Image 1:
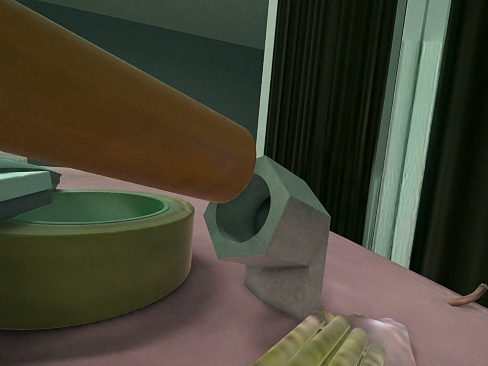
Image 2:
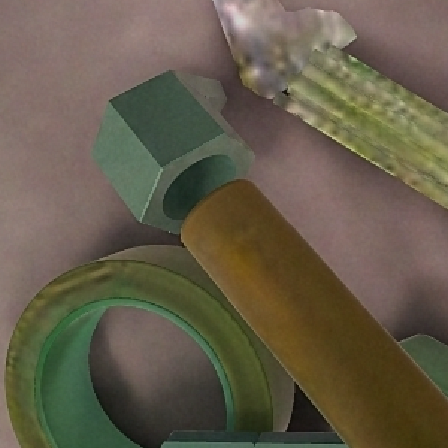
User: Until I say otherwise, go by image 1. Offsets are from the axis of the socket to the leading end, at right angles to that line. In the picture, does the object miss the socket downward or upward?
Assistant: It misses upward in the picture.

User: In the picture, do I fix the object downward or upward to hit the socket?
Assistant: Fix it downward in the picture.

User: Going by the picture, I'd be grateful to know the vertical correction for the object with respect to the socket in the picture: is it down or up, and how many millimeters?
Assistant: Down, 12 mm

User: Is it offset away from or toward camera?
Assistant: Toward

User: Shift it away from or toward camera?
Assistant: Away

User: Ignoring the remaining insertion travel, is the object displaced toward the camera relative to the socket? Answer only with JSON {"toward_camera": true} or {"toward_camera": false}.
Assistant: {"toward_camera": true}

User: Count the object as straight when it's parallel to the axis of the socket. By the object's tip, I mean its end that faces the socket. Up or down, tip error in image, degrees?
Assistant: Up 5°
